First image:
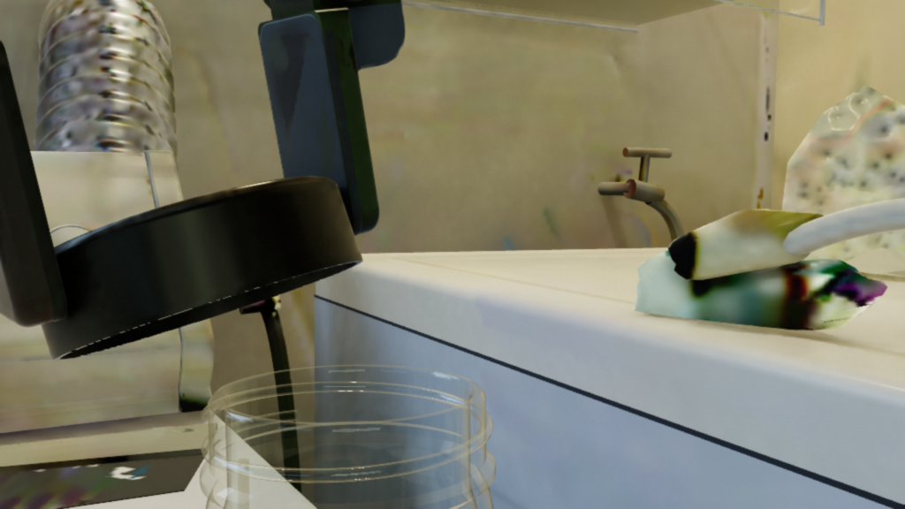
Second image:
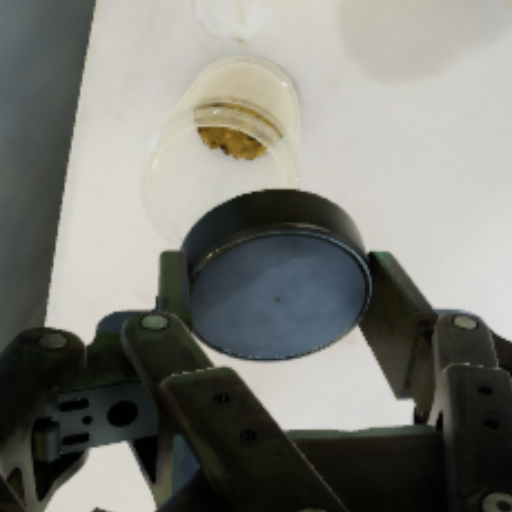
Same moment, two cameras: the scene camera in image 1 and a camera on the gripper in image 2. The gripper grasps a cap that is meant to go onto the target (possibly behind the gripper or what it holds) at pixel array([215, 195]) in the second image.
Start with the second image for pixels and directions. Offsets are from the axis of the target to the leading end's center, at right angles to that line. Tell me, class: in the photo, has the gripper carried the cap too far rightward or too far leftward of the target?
It has carried it too far rightward.
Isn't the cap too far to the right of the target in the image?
Yes
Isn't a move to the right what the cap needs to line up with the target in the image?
No
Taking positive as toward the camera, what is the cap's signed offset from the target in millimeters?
-10.1 mm
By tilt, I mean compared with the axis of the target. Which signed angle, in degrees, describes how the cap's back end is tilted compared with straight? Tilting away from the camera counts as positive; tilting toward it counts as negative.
+14.7°
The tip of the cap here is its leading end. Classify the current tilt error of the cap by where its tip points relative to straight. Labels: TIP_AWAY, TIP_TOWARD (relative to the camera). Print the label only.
TIP_TOWARD
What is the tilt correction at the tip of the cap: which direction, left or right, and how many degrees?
Right, 13.8°
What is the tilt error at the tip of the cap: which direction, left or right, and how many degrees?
Left, 13.8°
